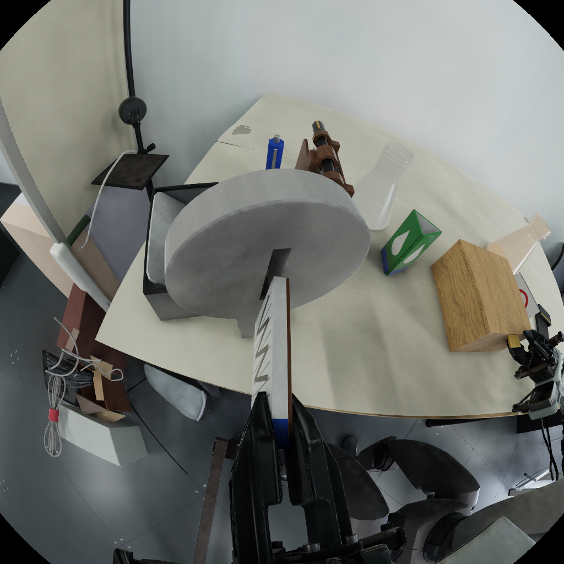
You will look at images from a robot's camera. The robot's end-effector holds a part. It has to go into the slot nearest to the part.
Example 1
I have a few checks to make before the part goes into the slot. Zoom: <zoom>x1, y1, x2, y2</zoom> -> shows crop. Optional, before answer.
<zoom>180, 210, 410, 440</zoom>
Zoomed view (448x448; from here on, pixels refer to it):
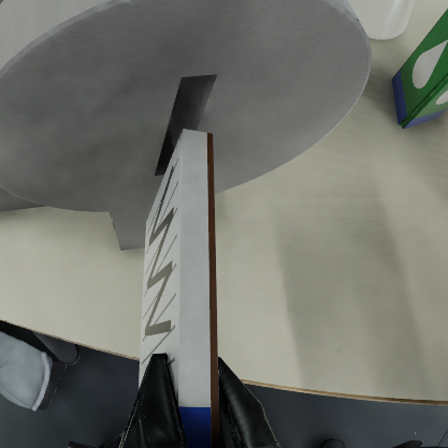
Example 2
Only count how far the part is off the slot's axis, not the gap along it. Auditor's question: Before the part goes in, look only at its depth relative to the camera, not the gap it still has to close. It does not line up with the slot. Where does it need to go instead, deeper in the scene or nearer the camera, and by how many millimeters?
Nearer the camera, 16 mm
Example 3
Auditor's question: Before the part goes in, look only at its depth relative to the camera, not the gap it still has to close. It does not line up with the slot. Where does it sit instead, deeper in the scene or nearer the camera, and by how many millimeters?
Deeper in the scene, 16 mm
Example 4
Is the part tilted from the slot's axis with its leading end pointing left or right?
right
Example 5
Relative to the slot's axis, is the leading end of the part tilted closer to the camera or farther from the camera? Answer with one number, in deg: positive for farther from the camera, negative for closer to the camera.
11
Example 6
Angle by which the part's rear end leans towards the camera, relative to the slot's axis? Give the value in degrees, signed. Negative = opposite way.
11
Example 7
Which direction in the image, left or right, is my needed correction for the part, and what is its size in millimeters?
Right, 6 mm
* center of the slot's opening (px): (180, 133)
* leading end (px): (175, 183)
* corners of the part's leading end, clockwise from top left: (182, 128), (213, 133), (169, 224), (146, 221)
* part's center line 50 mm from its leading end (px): (171, 331)
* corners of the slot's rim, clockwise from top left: (181, 77), (217, 74), (180, 172), (154, 176)
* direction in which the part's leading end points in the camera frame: [0.00, -0.79, 0.61]
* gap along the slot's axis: 9 mm
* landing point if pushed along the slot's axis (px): (168, 158)
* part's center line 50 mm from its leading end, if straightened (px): (214, 331)
